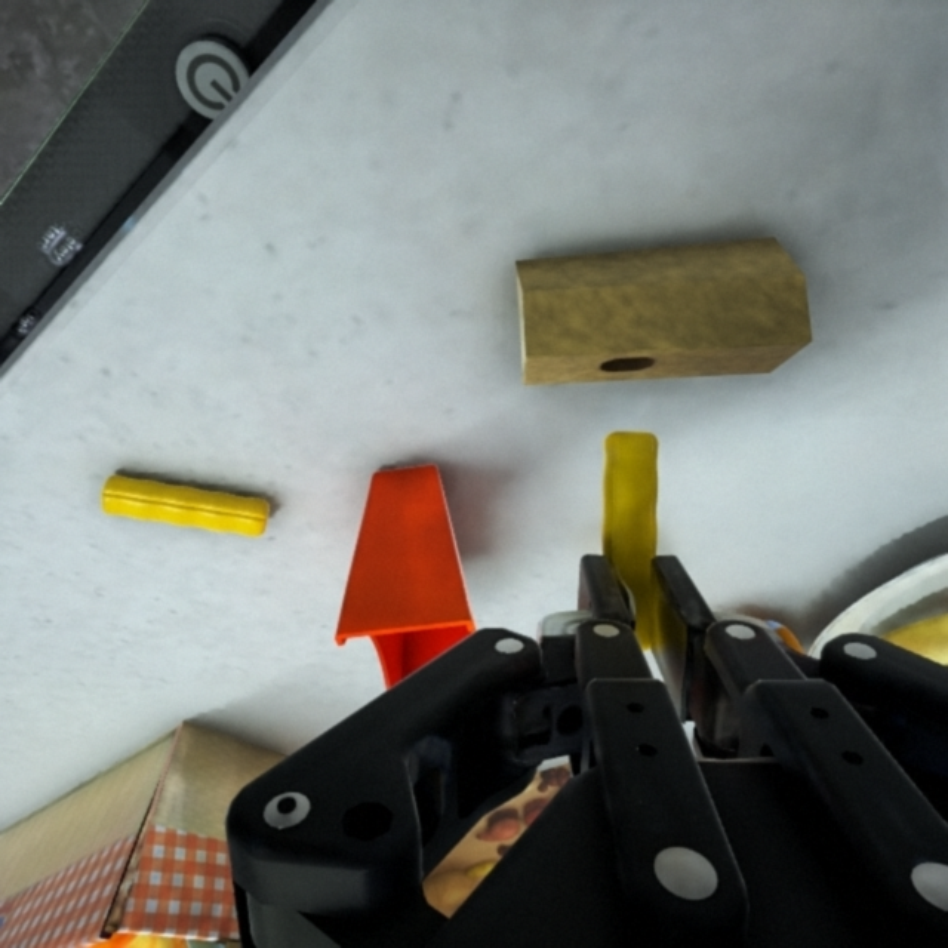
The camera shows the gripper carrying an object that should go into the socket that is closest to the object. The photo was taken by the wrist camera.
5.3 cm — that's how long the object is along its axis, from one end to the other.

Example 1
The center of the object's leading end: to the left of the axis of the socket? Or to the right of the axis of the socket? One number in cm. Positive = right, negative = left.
0.0
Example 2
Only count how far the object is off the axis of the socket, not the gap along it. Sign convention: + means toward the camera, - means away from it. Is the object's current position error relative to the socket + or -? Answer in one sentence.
The error is +.
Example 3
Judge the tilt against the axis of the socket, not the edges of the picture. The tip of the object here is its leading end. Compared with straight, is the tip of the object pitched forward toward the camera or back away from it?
The tip is pitched forward toward the camera.
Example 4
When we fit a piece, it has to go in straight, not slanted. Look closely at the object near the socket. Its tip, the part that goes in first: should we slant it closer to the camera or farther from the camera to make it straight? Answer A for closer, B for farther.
B
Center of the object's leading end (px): [630, 432]
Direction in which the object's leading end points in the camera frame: [0.02, -1.00, 0.02]
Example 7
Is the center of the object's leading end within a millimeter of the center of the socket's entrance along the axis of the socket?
No
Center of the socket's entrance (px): [627, 364]
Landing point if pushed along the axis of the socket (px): [624, 355]
